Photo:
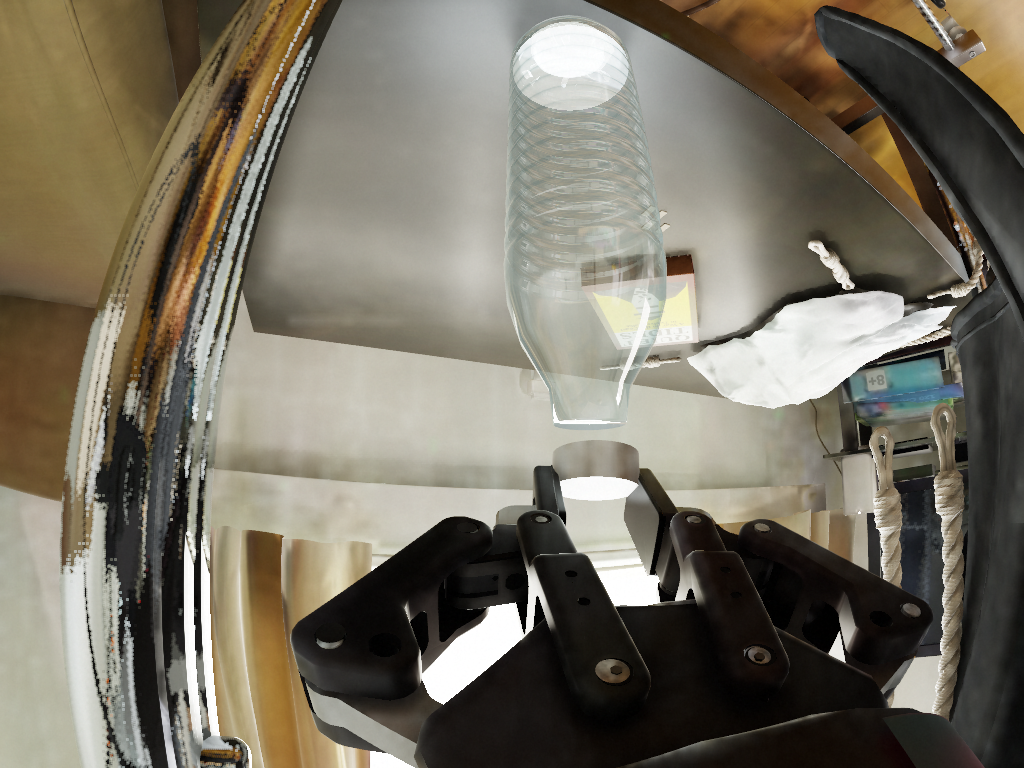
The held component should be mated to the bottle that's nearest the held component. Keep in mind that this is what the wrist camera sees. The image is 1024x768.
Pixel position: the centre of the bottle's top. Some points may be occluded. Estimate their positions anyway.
(590, 424)
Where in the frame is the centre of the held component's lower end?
(595, 455)
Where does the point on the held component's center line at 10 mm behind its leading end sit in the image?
(595, 483)
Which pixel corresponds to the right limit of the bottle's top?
(627, 423)
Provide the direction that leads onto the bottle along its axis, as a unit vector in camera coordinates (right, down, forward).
[0.01, -0.97, 0.26]
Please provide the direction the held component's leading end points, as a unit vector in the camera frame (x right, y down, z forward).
[0.06, -0.89, 0.46]
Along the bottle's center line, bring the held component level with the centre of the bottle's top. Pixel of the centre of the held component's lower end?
(595, 426)
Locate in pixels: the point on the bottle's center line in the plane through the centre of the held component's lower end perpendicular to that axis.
(590, 454)
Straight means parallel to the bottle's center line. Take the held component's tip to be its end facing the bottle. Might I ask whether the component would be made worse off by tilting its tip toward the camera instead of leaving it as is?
No
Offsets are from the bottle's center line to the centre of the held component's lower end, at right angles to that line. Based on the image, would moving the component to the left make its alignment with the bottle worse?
No
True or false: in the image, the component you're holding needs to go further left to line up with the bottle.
True
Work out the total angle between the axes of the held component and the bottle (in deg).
13°
